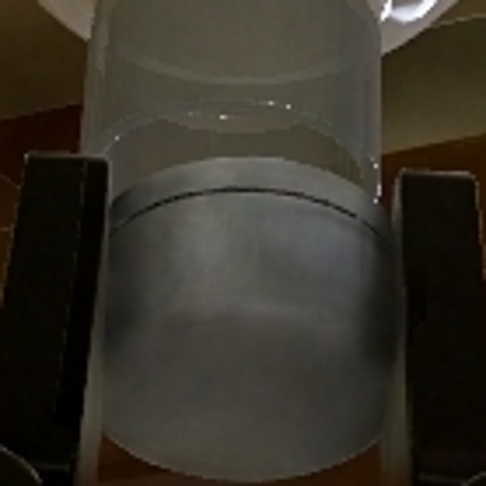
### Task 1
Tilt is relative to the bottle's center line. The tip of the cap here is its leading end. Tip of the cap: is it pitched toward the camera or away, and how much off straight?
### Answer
Away, 6°
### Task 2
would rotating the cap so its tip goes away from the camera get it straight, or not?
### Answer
no
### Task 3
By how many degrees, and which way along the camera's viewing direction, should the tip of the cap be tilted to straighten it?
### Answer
6° toward the camera
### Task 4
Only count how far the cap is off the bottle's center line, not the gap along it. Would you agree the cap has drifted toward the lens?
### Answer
No
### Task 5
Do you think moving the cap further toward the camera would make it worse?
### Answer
No
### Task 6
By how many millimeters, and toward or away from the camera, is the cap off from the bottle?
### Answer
2.6 mm away from the camera.
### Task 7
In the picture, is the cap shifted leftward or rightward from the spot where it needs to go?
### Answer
It's shifted rightward.
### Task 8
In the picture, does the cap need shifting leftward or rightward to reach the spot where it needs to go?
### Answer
It needs shifting leftward.
